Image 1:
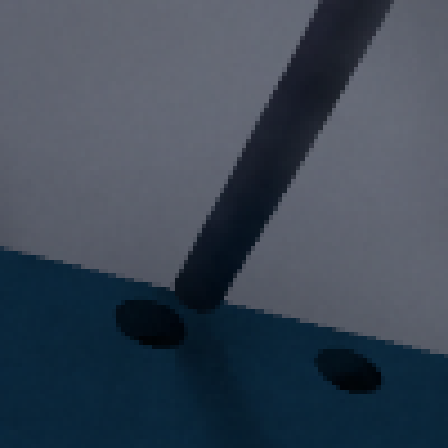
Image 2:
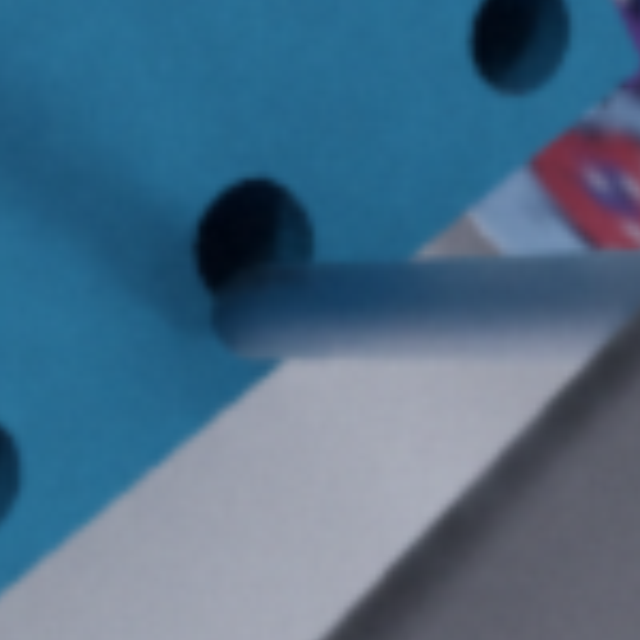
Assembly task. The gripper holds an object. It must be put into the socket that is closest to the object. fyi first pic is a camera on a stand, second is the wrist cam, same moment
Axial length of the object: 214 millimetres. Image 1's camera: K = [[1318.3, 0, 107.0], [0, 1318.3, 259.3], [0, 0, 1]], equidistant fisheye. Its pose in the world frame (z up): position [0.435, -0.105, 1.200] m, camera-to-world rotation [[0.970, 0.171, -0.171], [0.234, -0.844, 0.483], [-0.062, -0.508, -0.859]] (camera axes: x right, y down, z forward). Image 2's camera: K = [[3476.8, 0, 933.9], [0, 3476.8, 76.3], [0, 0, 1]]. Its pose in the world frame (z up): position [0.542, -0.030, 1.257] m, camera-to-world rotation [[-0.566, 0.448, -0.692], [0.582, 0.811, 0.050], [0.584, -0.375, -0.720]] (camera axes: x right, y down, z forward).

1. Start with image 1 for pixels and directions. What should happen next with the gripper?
Swing the object's tail end 7.0° left and 19.0° farther from the camera, pivoting on its leading end. Shift the object 4.0 mm left and 1.7 mm closer to the camera. Then guide it straight in.
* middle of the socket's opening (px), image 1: [150, 323]
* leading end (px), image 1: [197, 291]
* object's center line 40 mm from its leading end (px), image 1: [333, 58]
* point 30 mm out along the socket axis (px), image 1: [222, 99]
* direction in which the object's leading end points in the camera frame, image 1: [-0.27, 0.56, 0.78]
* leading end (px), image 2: [255, 313]
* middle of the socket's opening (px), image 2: [254, 246]
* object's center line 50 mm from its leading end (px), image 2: [551, 281]
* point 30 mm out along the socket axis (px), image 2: [527, 338]
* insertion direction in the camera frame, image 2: [-0.68, -0.15, 0.72]
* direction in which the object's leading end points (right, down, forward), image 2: [-0.48, 0.09, 0.88]
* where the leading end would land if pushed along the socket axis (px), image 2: [213, 297]
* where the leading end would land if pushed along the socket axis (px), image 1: [185, 326]
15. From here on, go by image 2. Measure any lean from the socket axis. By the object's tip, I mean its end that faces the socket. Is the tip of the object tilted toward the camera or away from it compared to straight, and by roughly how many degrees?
Away from the camera, 18.6°
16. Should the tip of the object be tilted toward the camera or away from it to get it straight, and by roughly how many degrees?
Toward the camera, 18.6°
